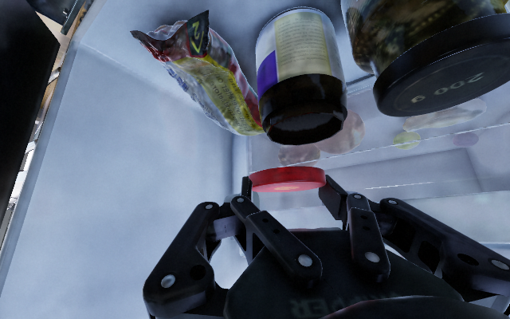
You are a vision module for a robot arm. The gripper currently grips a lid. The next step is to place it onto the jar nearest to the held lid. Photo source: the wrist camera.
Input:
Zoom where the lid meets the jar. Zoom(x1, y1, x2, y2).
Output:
zoom(190, 50, 370, 230)
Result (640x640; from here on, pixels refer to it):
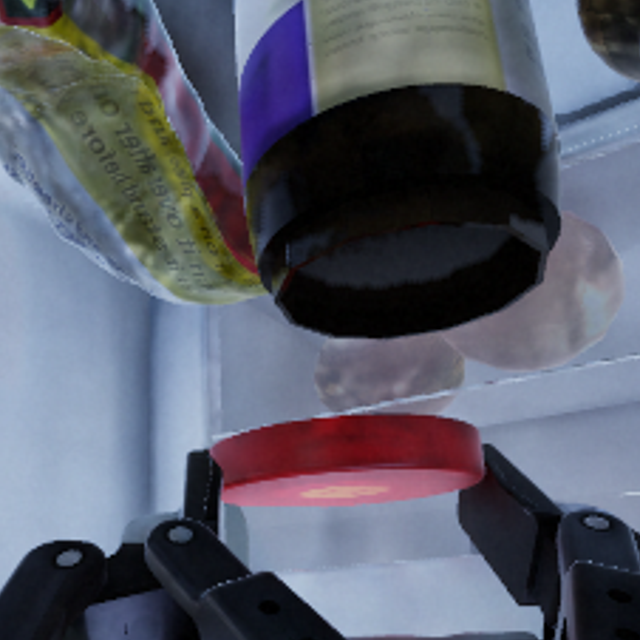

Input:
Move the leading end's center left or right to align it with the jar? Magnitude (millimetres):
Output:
18.2 mm right

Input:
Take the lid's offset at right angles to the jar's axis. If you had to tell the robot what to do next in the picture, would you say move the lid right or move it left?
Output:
I'd say move it right.

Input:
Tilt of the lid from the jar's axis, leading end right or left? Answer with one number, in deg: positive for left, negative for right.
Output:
0

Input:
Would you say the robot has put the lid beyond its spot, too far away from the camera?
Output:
Yes

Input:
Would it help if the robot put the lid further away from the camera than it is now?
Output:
No

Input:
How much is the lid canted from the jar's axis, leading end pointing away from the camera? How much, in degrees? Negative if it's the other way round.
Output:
-1

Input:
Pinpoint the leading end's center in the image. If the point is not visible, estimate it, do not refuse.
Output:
(340, 446)

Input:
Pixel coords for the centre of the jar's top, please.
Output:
(406, 291)

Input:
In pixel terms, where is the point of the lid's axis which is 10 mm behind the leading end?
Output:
(343, 487)

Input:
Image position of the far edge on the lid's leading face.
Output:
(348, 467)

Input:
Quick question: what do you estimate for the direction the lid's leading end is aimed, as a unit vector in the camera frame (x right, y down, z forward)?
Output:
[-0.04, -0.96, 0.28]

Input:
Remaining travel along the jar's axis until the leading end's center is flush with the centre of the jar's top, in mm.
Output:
28.0 mm

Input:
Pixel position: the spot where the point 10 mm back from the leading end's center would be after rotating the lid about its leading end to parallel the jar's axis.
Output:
(343, 487)

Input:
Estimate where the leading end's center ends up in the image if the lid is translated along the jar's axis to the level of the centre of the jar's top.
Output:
(330, 337)
